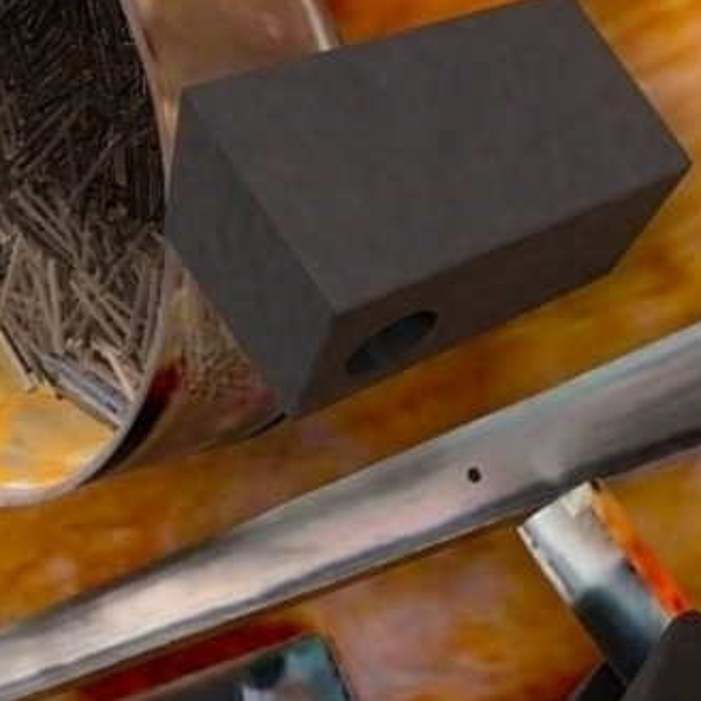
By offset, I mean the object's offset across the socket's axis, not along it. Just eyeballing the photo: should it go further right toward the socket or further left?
It should go further left.
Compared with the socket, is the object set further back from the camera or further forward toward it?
Further back
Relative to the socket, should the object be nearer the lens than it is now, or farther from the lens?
Nearer
